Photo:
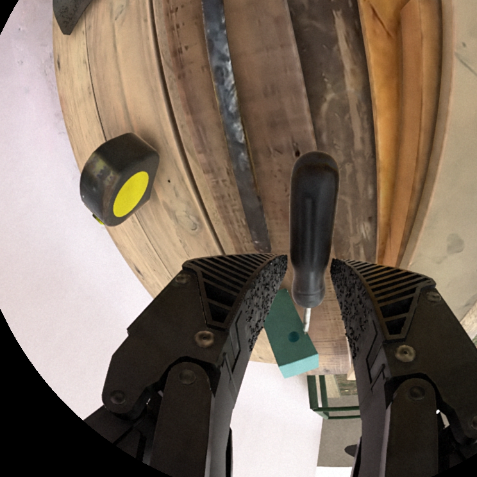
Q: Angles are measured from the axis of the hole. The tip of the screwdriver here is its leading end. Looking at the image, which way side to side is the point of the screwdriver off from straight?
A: Left

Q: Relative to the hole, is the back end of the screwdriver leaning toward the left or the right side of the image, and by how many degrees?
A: Toward the right side, 5 degrees

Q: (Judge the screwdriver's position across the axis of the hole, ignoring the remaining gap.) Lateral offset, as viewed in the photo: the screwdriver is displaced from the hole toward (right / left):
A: Right

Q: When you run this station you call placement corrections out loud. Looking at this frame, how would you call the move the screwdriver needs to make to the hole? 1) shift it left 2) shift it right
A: 1

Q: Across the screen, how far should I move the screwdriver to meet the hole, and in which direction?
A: 9 mm to the left

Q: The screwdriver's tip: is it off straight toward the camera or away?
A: Away, by 2°.

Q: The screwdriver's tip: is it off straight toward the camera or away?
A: Away, by 2°.

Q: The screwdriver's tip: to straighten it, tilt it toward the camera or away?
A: Toward, by 2°.
